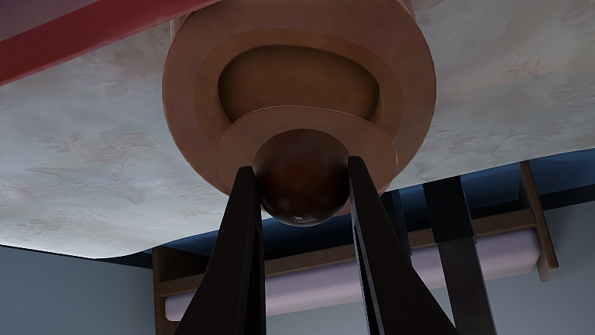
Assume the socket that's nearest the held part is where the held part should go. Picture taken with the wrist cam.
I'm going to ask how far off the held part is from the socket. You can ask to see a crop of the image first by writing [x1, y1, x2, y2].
[170, 0, 490, 320]
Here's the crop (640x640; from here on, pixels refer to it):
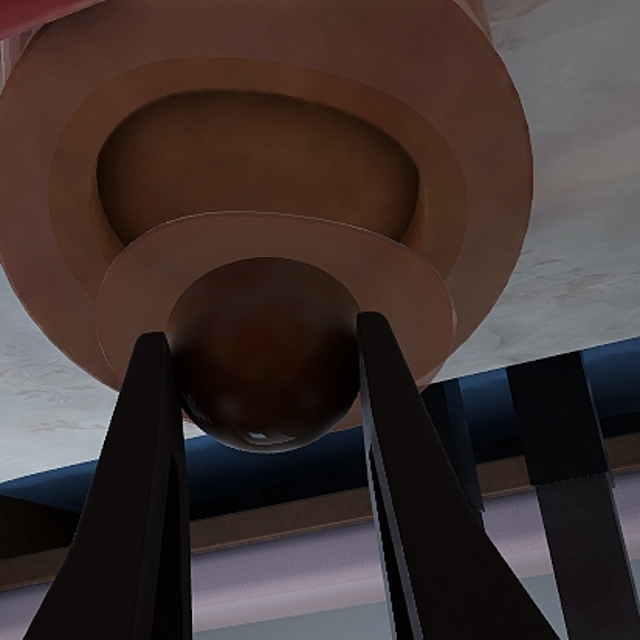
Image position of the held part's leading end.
[277, 325]
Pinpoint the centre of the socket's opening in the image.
[259, 214]
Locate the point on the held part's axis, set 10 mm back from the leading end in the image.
[280, 372]
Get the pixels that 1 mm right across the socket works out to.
6.5
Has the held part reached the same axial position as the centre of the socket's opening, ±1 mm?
no
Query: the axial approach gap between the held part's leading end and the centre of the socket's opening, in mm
22.2
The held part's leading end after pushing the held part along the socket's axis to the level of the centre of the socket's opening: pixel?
[273, 248]
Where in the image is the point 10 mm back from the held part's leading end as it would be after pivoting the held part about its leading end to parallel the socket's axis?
[279, 366]
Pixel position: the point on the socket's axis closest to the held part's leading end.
[261, 288]
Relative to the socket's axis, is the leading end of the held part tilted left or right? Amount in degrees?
1° left
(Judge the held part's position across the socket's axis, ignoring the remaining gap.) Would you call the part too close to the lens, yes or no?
No
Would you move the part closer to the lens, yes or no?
Yes
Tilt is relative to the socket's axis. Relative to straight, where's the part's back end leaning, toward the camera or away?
It's leaning away from the camera.
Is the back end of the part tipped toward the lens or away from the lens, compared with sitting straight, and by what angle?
Away from the lens, 6°
